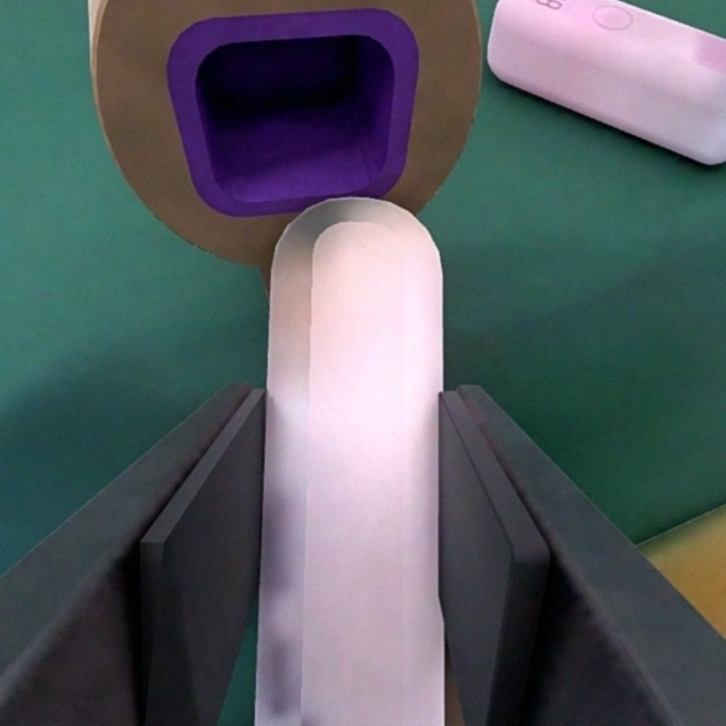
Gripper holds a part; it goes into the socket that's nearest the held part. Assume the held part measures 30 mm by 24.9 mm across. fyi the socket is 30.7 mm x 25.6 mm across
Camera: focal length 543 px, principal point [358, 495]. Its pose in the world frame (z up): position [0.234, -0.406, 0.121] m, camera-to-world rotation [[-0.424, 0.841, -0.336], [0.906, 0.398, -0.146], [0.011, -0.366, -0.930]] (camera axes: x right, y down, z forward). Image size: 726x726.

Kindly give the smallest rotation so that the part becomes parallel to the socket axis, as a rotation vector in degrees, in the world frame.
[9, -12, 12]
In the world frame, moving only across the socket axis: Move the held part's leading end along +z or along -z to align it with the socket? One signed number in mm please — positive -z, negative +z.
-16.2
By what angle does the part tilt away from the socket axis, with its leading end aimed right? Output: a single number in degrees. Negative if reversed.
15
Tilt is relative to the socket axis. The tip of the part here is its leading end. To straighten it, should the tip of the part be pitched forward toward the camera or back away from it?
The tip should be pitched back away from the camera.
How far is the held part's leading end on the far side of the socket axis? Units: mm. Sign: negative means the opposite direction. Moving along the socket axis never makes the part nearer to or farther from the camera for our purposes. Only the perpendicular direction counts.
17.6
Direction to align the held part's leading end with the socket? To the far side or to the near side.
Near side
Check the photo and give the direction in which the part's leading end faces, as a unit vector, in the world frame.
[-0.88, -0.40, 0.25]
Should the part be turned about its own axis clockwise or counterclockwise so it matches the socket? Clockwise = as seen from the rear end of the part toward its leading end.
Clockwise
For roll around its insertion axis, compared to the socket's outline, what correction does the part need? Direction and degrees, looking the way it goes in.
Clockwise 2°
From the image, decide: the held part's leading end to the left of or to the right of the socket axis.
Right
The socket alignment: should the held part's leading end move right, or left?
Left
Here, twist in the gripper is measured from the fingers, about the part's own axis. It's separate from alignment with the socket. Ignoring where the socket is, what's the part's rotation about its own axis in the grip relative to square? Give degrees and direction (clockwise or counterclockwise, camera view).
3° clockwise
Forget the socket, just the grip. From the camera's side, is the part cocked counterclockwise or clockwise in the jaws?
clockwise
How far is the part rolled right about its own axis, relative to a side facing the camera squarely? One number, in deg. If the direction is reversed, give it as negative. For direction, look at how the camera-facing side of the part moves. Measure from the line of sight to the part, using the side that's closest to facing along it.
2
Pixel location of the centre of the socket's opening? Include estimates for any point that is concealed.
[299, 128]
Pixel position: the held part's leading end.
[356, 225]
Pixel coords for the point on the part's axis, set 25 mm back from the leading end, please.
[354, 352]
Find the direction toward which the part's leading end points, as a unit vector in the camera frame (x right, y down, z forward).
[0.02, -0.99, 0.12]
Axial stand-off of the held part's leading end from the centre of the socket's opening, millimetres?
5.0 mm
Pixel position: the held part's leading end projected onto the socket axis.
[304, 149]
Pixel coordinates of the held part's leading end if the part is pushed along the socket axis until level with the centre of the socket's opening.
[351, 206]
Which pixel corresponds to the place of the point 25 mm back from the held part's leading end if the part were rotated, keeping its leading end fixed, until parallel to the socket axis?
[385, 331]
